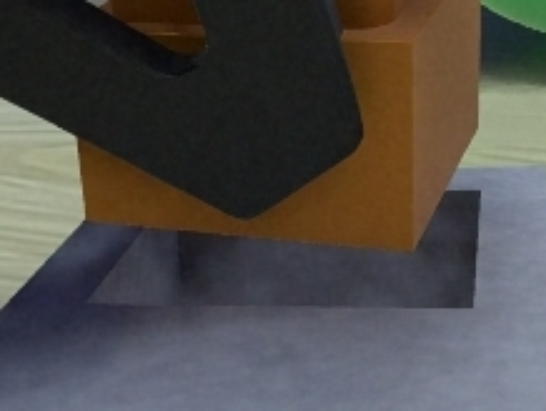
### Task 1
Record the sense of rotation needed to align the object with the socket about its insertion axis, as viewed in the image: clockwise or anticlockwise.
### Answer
anticlockwise
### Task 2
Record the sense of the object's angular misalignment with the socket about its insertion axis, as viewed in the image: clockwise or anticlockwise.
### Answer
clockwise
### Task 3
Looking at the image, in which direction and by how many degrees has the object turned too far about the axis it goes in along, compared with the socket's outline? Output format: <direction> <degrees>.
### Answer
clockwise 9
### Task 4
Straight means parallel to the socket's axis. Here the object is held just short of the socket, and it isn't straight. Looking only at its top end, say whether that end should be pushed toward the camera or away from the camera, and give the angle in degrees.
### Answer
Away from the camera, 6°
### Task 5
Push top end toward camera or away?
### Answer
away
